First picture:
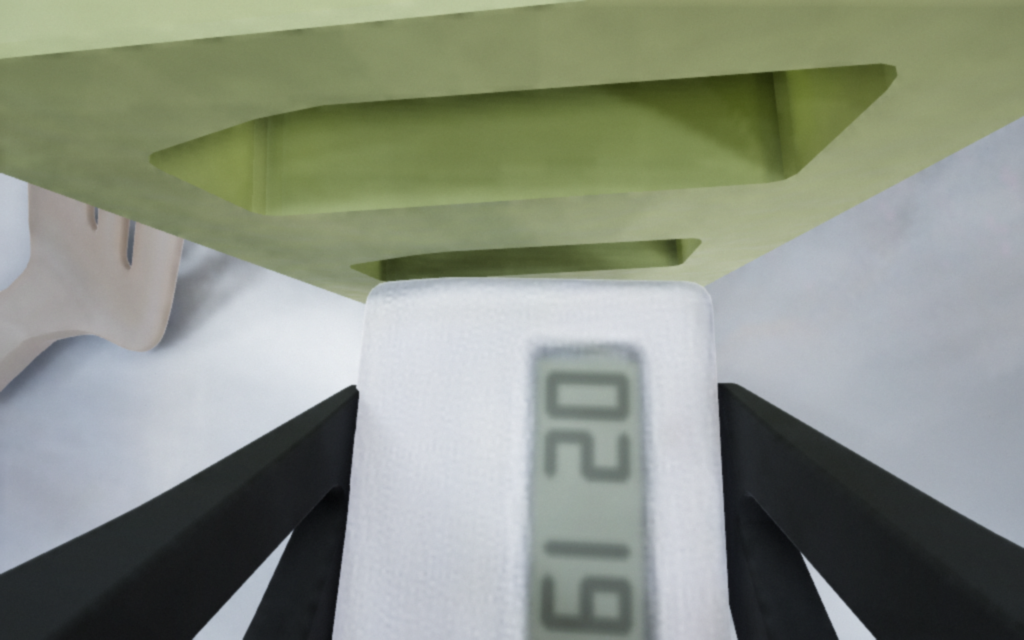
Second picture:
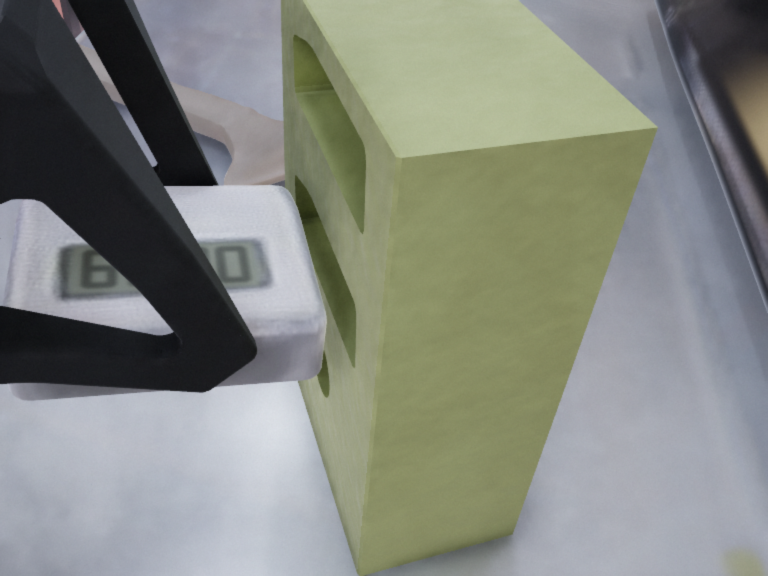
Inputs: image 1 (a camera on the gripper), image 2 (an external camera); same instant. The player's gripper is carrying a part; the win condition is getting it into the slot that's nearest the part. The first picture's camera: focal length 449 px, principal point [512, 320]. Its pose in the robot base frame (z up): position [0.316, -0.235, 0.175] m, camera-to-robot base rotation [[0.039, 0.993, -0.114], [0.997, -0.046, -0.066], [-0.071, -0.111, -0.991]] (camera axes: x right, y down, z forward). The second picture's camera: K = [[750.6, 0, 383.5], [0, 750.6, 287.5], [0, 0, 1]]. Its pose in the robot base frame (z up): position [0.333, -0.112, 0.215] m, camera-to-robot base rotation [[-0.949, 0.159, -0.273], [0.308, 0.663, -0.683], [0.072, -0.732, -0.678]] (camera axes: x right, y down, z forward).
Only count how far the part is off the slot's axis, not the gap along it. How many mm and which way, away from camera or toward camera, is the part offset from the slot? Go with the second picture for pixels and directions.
1 mm toward the camera.

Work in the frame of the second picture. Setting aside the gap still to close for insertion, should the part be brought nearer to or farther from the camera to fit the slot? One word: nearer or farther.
farther

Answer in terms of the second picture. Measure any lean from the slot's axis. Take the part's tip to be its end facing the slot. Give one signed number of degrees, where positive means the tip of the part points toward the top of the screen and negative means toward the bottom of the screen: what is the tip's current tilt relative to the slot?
-6

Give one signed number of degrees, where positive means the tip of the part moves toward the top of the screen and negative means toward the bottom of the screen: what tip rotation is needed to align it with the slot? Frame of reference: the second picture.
6

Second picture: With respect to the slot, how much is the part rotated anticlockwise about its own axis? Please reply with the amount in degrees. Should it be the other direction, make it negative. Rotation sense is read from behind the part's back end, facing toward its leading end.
0

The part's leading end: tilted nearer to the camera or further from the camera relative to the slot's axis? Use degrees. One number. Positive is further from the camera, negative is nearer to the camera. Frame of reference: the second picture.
0
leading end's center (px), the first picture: [535, 288]
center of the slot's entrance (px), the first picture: [522, 262]
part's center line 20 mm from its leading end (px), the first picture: [532, 414]
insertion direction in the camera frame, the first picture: [-0.04, -0.99, 0.11]
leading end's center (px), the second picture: [305, 266]
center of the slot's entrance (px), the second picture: [322, 257]
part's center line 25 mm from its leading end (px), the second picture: [191, 271]
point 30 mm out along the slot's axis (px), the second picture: [188, 277]
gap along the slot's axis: 4 mm
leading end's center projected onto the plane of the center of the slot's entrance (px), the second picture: [324, 263]
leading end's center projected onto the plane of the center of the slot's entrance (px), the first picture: [534, 262]
